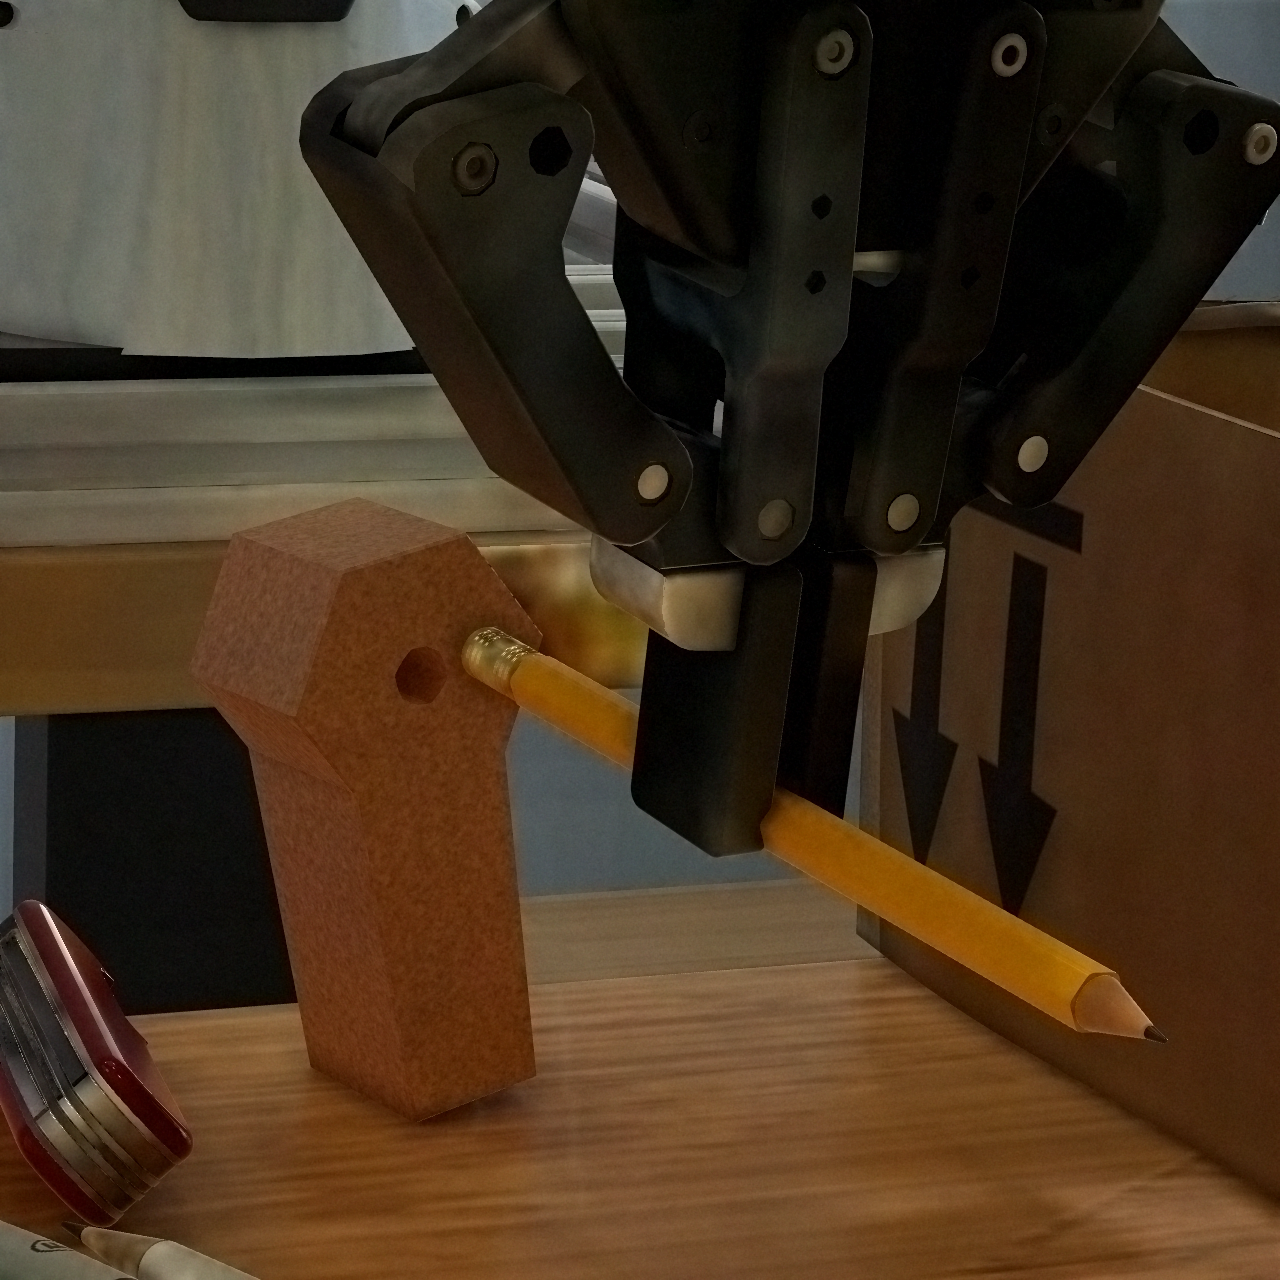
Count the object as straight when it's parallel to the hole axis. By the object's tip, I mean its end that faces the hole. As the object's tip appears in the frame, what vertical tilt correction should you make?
Tip tilted down
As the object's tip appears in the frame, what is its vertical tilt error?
Tip tilted up
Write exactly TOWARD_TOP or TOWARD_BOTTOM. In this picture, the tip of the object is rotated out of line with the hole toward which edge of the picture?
TOWARD_TOP
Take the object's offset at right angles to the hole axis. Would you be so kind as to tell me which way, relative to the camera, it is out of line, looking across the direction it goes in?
Toward the camera
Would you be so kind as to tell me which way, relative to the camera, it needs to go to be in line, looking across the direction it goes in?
Away from the camera
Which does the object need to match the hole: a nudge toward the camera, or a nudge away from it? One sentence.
It needs a nudge away from the camera.
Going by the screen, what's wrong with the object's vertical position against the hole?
It's high
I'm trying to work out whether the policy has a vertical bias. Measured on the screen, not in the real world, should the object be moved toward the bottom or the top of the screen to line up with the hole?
Bottom
